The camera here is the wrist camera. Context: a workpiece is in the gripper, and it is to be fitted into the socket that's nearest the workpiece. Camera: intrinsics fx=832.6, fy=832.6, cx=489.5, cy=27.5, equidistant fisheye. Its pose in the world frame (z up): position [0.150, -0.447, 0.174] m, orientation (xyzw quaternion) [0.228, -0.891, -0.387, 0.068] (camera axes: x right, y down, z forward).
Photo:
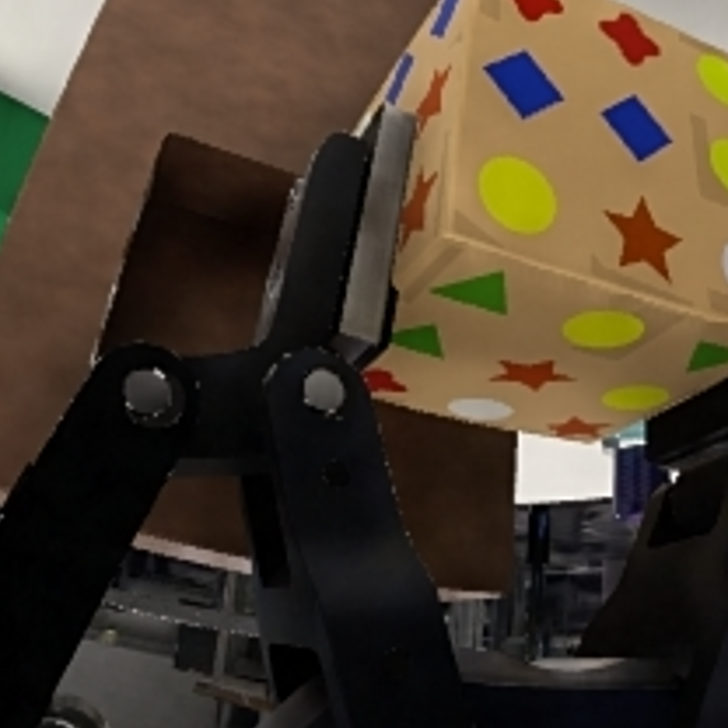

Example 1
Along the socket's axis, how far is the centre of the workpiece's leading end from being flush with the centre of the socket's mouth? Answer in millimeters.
19.9 mm

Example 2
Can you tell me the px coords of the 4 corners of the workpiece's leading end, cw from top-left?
[351, 130], [585, 212], [587, 447], [302, 383]

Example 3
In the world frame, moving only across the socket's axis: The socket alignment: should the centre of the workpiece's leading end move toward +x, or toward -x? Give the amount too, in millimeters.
31.0 mm +x

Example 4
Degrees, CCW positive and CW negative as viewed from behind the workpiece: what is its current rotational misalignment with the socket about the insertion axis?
-2°

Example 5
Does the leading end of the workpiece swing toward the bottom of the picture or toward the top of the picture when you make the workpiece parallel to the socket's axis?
up

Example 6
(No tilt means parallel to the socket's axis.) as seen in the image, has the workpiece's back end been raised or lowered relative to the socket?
it's been raised.

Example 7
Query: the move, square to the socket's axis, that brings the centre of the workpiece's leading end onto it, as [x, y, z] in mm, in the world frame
[31.0, 0.0, 4.5]

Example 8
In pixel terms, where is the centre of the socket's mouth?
[271, 301]

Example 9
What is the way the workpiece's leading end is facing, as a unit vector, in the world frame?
[0.00, 1.00, 0.04]

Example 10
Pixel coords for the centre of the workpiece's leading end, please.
[464, 288]

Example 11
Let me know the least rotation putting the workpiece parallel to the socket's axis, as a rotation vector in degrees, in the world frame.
[-2, 0, 0]

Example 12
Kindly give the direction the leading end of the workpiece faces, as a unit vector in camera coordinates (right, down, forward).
[-0.46, 0.62, 0.63]

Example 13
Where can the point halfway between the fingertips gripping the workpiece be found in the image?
[543, 187]

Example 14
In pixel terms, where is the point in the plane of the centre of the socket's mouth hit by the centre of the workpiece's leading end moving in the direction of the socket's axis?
[422, 322]
